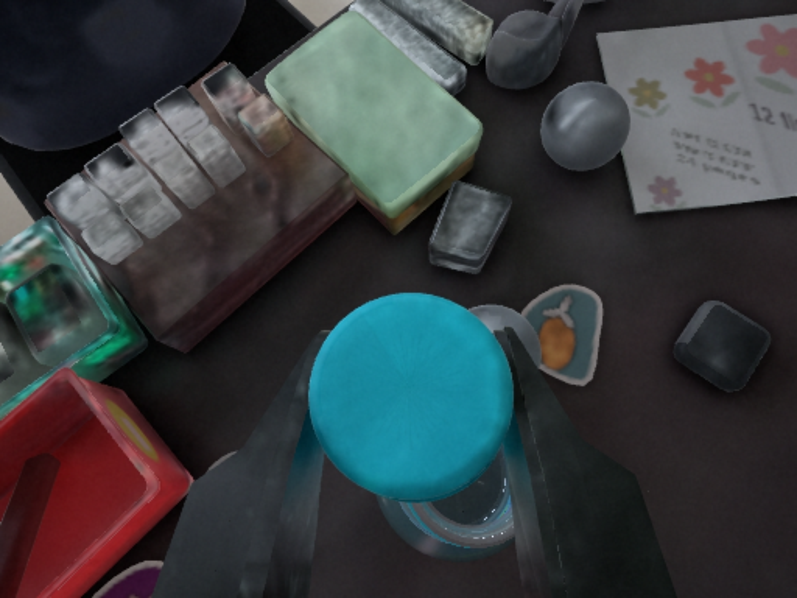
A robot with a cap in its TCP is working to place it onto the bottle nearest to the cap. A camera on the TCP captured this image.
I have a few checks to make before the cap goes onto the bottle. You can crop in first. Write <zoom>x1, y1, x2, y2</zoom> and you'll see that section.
<zoom>140, 140, 590, 590</zoom>
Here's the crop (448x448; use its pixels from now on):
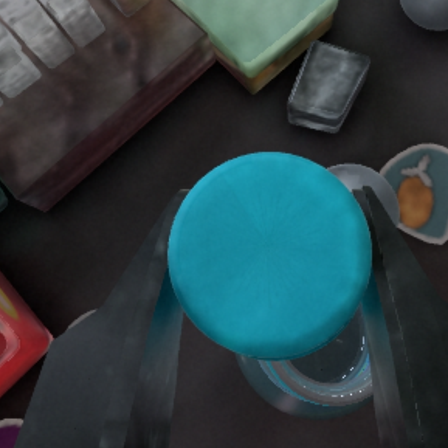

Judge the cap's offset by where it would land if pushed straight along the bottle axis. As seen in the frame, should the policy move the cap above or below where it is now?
Below

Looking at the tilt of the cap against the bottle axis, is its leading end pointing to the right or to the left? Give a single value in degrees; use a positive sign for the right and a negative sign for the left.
0

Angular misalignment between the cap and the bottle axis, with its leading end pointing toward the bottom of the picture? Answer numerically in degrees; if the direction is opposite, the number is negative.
0
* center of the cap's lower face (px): [272, 261]
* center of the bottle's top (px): [333, 330]
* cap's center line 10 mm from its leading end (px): [270, 253]
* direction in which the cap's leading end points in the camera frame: [0.07, 0.31, 0.95]

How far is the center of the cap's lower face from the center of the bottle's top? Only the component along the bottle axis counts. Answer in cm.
Can't tell exactly when looking along the axis: roughly 0.40 to 1.50 cm. A side view would help.
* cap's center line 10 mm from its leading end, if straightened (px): [270, 254]
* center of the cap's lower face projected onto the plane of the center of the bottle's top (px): [274, 266]
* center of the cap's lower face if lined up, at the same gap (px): [337, 330]
